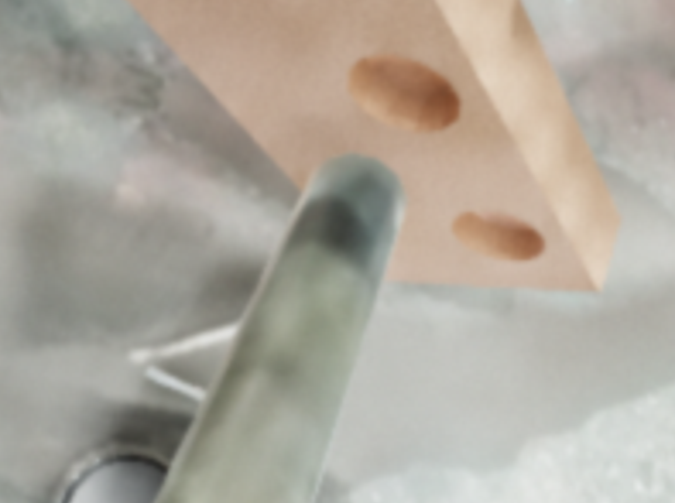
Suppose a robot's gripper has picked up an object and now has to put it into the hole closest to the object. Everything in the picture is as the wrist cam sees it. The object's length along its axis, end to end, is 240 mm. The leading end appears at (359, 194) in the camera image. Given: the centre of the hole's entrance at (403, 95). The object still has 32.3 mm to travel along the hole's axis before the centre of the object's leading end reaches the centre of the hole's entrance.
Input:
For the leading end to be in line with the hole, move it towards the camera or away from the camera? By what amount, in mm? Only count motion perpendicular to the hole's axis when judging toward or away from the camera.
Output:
towards, 1.8 mm
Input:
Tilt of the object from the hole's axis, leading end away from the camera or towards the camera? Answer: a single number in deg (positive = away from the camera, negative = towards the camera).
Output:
27
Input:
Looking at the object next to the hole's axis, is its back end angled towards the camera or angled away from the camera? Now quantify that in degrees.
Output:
towards, 27°
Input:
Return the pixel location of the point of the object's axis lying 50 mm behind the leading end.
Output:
(308, 310)
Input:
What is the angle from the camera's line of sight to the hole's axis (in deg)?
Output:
57°
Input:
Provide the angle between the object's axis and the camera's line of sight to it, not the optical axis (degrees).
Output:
36°
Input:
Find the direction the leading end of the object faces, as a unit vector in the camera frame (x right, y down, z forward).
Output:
[0.26, -0.71, 0.66]
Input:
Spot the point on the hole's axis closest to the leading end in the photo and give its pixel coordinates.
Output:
(367, 194)
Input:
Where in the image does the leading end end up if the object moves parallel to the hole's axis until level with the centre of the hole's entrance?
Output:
(394, 96)
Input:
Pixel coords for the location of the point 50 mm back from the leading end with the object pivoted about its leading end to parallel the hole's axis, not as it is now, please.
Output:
(300, 358)
